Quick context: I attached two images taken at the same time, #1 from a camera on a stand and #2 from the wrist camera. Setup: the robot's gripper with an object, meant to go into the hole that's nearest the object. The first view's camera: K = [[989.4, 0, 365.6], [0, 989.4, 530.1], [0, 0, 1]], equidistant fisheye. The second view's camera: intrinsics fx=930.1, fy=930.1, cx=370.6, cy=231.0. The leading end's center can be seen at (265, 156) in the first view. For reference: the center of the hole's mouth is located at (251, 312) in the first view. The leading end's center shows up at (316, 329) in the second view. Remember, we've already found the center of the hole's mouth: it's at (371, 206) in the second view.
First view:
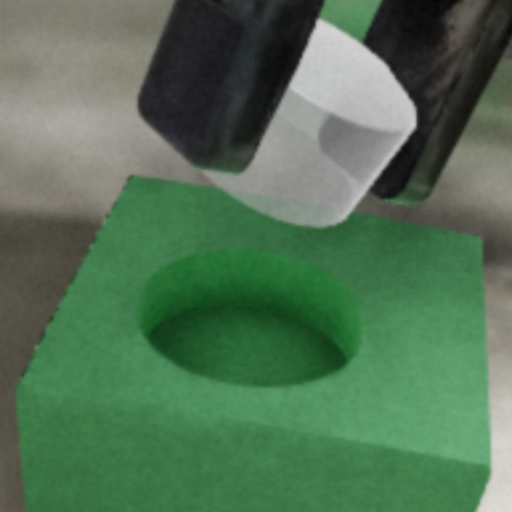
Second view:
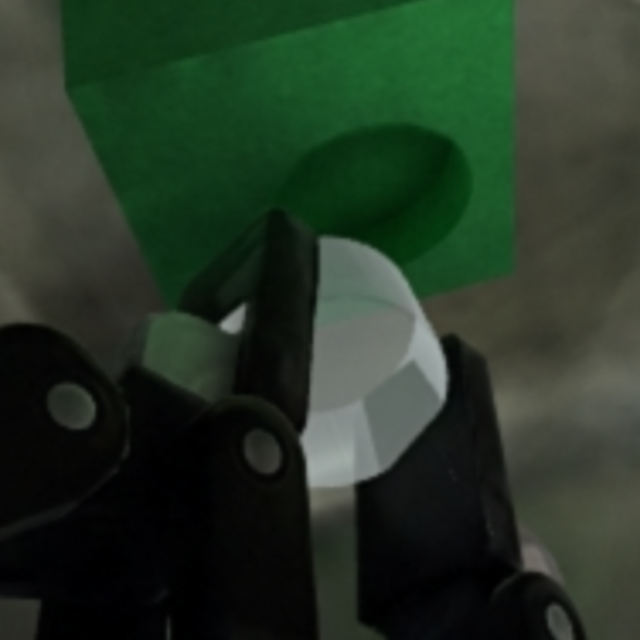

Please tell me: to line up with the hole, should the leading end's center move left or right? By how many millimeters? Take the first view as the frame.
Right, 1.1 mm

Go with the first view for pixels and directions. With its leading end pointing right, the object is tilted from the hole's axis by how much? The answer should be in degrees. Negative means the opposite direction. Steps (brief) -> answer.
Leading end at (265, 156)
10 mm back along its center line: (300, 104)
If it were straight, that would be at (275, 95)
The difference has a component of 26.7 px right
At about 7.16 px/mm, that's 26.7 / 7.16 = 3.7 mm
Its back end leans asin(3.7 / 10) = 22° that way, so its leading end points left
So: -22

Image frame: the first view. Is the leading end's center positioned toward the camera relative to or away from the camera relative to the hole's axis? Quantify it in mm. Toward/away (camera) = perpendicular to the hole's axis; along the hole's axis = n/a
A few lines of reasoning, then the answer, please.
The first view: leading end at (265, 156), hole at (251, 312)
The second view: leading end at (316, 329), hole at (371, 206)
Let g be the gap along the axis, d the offset away from the first view's camera, and s the offset to the right in the first view
s ≈ -1.1 mm
In the first view it looks 22.9 mm out along the axis: 0.81 g + 0.58 d = 22.9
In the second view it looks -13.5 mm across the axis (right is positive): -1.0 d + 0.04 s = -13.5
Solving: g = 18.6 mm, d = 13.5 mm
So: Away, 13.5 mm

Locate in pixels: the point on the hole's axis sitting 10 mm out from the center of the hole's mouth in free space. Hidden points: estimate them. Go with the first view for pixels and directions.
(259, 254)

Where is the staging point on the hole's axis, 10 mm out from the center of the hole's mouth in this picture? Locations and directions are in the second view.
(387, 252)

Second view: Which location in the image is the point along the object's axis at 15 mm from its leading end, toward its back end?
(334, 386)

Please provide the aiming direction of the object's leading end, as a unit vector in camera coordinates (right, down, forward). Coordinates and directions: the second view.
[-0.21, -0.41, 0.89]

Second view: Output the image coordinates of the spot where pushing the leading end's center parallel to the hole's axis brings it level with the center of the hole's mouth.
(292, 237)

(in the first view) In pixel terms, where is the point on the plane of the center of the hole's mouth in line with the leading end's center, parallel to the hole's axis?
(250, 262)

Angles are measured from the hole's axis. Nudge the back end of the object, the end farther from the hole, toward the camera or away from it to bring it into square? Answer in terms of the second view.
Away from it

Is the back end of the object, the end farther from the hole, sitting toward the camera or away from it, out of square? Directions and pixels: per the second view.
Toward the camera
